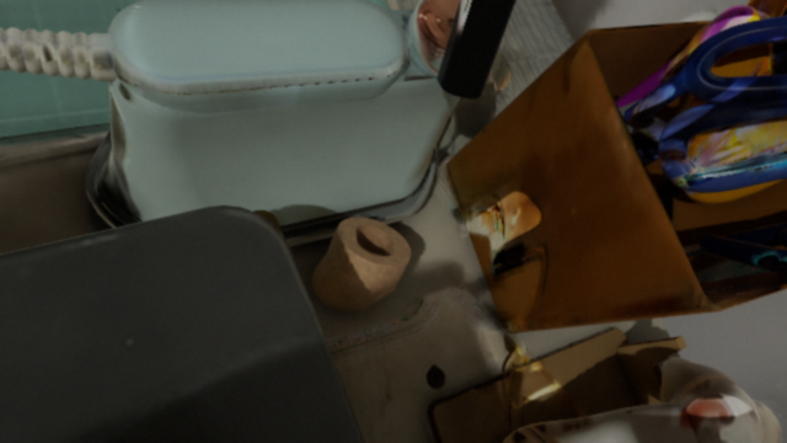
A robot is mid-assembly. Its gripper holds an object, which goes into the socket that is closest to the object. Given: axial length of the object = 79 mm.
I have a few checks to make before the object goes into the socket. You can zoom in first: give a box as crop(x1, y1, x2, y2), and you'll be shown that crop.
crop(190, 0, 620, 430)
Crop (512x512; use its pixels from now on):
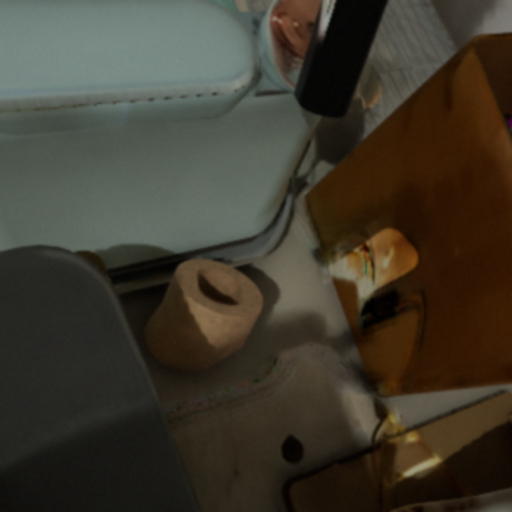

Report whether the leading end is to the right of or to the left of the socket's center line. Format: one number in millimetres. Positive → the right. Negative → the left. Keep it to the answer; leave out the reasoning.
5

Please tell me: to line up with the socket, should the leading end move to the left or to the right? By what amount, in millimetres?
Left, 5 mm

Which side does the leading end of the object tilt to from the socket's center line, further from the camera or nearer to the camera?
Further

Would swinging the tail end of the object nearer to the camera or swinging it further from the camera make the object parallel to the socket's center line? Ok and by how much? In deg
Further, 5°

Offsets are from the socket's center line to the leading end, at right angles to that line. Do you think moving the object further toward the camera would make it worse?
Yes

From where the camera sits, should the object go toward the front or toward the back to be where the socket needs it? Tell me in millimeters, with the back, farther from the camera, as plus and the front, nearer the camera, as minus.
+4 mm

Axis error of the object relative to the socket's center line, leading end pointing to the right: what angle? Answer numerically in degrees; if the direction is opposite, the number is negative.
7

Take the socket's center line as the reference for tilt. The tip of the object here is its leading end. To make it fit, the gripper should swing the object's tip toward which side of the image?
Left

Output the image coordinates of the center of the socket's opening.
(220, 286)

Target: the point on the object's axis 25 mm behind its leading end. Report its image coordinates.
(345, 26)

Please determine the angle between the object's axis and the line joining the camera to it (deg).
74°

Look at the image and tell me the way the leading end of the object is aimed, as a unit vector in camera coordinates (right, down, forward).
[-0.24, 0.80, 0.54]

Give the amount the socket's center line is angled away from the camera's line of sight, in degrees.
59°

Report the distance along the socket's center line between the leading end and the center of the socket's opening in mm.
80 mm

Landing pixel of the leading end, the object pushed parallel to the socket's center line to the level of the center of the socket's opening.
(230, 297)

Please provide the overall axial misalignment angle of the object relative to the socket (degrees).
9°

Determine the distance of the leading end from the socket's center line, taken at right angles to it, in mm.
7 mm
